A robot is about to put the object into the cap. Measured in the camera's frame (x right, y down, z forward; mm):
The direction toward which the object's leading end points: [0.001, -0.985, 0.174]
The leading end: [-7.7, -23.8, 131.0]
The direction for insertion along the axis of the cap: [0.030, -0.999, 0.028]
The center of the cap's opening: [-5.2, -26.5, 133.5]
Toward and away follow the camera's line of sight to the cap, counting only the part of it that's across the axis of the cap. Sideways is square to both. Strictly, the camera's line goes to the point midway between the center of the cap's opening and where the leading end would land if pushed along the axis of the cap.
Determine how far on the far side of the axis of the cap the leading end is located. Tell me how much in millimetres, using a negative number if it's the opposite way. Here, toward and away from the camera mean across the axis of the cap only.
-2.3
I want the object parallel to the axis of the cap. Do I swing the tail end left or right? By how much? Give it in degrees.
Left, 1°
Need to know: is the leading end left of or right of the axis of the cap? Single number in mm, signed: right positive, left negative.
-2.5
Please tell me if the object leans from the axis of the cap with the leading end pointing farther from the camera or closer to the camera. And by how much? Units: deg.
Farther, 9°
